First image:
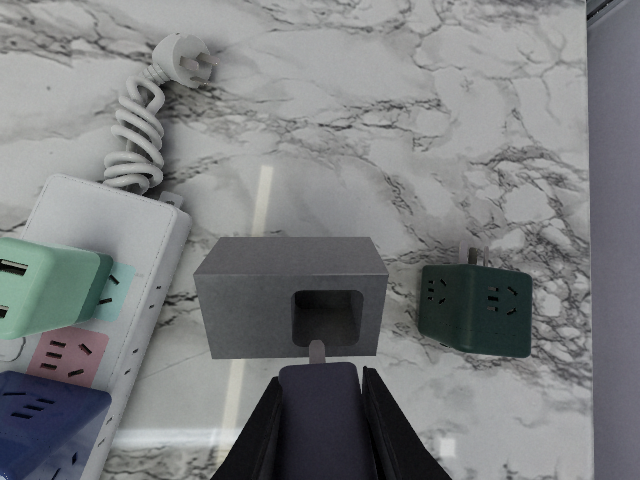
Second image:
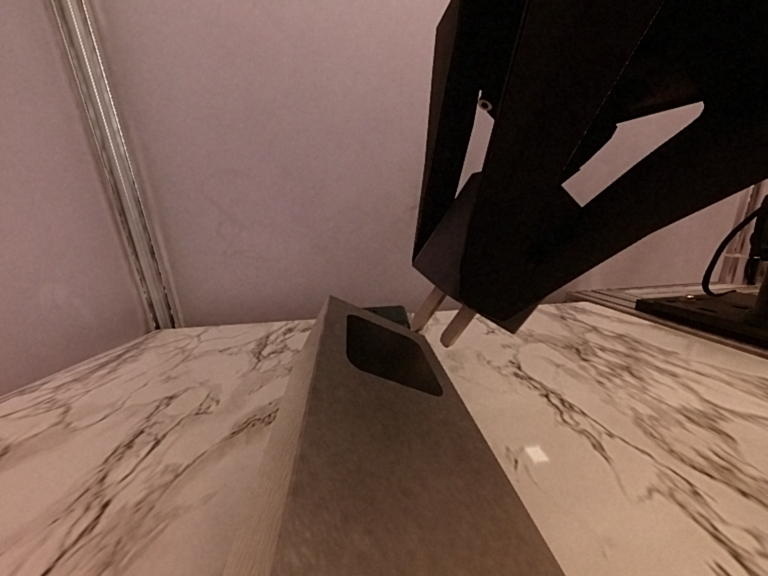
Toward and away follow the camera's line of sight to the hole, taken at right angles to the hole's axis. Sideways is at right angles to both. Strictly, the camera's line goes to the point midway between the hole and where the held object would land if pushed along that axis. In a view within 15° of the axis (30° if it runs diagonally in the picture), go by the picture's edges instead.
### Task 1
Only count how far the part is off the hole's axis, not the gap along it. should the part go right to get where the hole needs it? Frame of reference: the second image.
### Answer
no
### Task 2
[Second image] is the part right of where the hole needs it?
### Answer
yes
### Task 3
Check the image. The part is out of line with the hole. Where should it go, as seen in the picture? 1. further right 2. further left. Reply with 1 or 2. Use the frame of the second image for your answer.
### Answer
2
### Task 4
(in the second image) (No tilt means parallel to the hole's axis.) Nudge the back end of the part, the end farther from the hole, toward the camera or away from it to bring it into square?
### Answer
Toward the camera
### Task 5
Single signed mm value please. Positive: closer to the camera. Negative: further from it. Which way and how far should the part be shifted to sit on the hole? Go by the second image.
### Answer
-1
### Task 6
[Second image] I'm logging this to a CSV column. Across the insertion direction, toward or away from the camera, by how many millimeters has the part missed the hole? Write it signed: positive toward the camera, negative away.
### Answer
1
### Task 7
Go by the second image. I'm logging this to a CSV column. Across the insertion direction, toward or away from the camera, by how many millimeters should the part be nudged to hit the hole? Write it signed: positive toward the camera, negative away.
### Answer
-1
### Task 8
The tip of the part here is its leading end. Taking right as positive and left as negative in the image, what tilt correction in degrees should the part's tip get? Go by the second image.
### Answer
3°
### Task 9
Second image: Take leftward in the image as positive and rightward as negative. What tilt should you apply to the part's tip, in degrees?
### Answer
-3°
